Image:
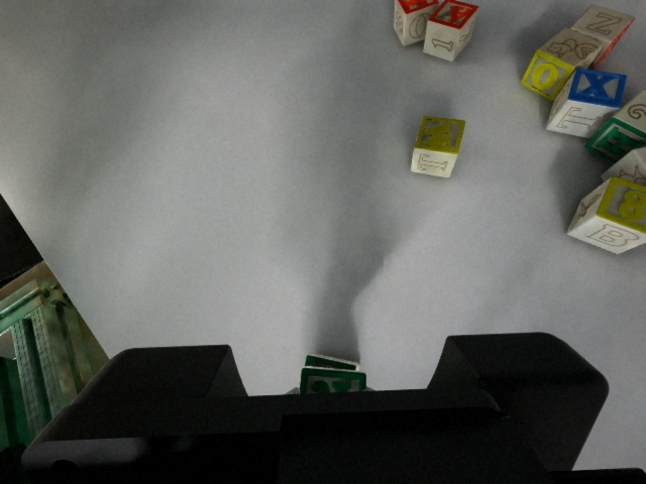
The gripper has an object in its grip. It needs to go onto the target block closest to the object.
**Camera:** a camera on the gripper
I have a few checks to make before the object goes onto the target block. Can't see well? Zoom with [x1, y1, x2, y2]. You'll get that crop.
[220, 310, 390, 480]
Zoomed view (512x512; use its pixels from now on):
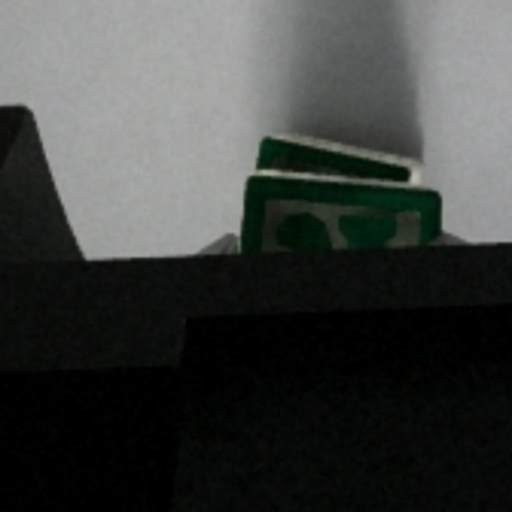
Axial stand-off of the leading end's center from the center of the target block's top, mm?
Can't tell exactly when looking along the axis: roughly 0 to 9 mm. A side view would help.
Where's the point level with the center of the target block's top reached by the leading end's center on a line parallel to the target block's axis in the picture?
(336, 263)
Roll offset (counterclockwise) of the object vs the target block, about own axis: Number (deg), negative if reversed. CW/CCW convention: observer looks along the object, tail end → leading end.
6
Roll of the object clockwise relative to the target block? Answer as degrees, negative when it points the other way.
-6
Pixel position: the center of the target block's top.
(320, 235)
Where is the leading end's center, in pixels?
(332, 267)
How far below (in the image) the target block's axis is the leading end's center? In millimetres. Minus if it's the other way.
5
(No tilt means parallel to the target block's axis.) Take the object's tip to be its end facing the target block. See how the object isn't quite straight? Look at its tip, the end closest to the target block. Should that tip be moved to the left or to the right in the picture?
Right
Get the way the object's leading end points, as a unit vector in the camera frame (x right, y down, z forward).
[0.00, 0.37, 0.93]
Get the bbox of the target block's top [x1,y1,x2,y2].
[226, 134, 413, 347]
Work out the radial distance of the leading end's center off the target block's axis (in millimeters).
5
